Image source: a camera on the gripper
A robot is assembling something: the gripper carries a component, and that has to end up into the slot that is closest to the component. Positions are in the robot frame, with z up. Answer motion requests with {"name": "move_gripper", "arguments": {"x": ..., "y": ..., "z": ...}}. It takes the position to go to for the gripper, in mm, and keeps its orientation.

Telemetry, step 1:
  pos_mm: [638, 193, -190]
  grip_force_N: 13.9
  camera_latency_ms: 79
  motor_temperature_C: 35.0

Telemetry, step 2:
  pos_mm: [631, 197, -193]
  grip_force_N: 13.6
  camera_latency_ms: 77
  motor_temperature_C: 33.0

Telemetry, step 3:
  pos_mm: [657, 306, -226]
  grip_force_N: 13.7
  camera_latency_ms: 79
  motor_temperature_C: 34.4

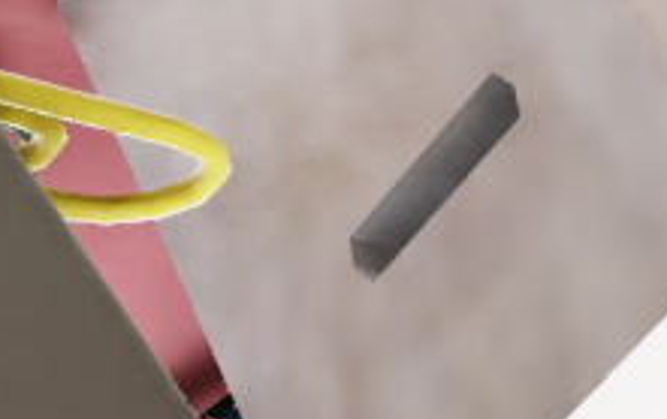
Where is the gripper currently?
[657, 306, -226]

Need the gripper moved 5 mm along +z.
{"name": "move_gripper", "arguments": {"x": 657, "y": 306, "z": -221}}

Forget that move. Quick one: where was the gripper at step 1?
[638, 193, -190]
